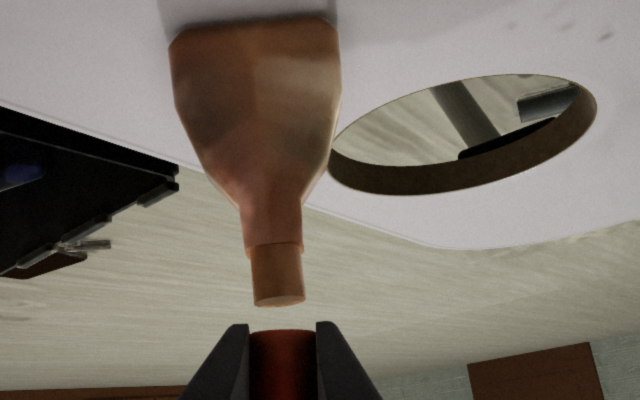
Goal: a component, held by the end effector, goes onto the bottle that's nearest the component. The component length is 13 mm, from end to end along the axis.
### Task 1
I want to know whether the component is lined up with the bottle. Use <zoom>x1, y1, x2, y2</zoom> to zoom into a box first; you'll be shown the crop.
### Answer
<zoom>200, 230, 370, 400</zoom>
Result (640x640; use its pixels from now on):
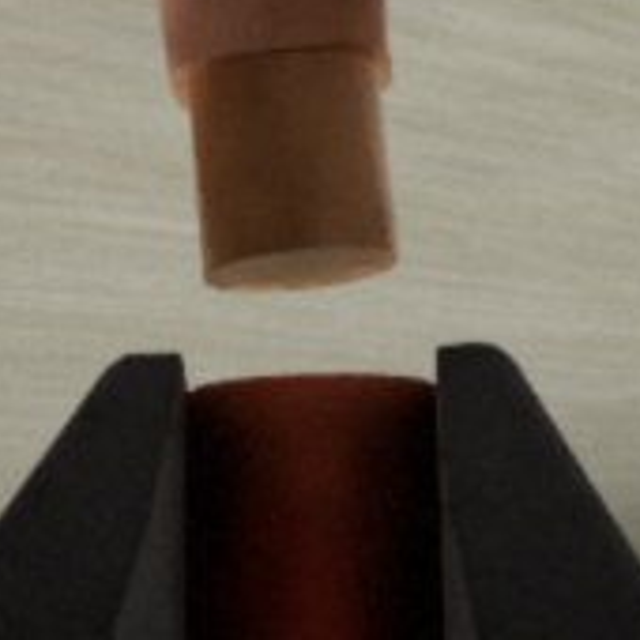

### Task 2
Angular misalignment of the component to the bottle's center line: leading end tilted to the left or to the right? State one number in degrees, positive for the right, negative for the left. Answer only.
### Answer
5

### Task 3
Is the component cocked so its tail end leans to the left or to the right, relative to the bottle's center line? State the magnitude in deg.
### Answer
left, 5°

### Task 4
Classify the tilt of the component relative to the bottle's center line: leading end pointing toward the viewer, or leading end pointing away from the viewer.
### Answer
toward

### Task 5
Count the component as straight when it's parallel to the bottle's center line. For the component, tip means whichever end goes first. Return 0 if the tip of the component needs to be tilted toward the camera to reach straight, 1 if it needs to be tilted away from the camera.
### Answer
1

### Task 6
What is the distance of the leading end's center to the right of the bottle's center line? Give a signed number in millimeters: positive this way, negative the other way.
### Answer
-0.1

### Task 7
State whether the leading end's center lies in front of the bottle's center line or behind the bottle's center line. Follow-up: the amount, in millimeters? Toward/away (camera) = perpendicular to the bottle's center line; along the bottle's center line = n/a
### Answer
in front, 0.3 mm
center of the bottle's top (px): [302, 270]
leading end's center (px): [312, 385]
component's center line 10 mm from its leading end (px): [315, 611]
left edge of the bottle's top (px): [202, 281]
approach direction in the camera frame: [-0.12, -0.93, 0.35]
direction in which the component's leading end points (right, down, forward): [-0.03, -0.95, 0.30]
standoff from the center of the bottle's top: 5.4 mm
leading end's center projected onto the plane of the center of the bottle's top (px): [300, 269]
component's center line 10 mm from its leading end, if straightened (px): [334, 609]
